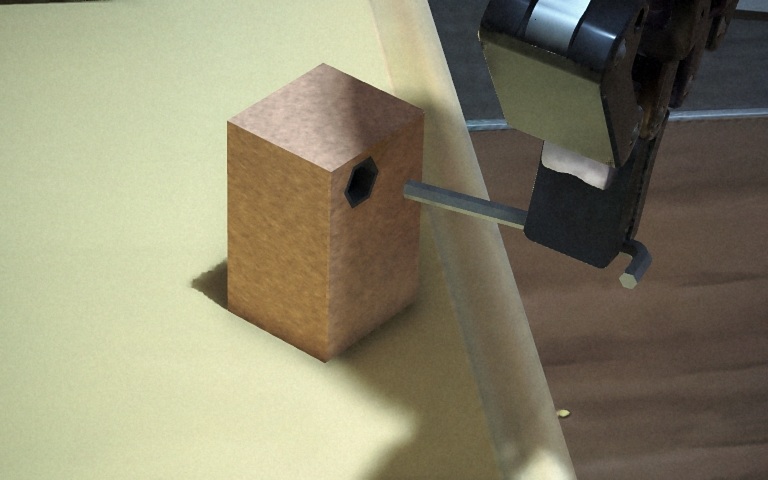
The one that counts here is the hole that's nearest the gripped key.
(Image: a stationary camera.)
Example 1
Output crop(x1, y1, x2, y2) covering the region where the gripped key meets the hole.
crop(330, 90, 540, 300)
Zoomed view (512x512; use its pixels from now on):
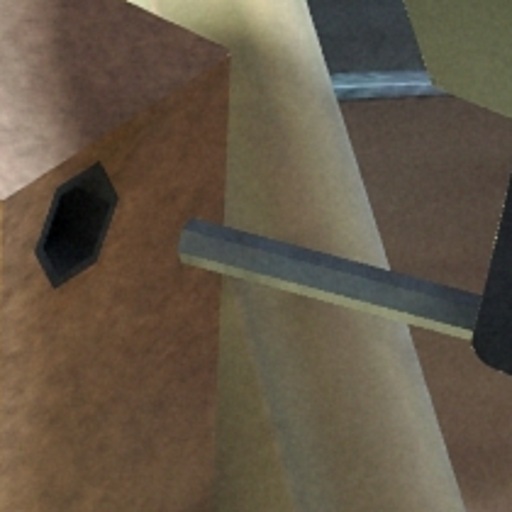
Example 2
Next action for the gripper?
Swing the gripped key's tail end 10° toward the bottom of the picture and 10° to the near side, pivoting on its leading end. Shift the gripped key 3 mm toward the bottom of the picture and 3 mm to the far side. Then guide it straight in.
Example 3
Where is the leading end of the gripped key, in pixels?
[186, 239]
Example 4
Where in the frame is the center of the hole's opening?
[76, 225]
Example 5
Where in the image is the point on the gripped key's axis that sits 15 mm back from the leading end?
[330, 278]
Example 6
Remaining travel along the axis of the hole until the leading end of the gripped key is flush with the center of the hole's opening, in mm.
13 mm
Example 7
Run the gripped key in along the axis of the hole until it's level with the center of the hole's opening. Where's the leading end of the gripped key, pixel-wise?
[79, 187]
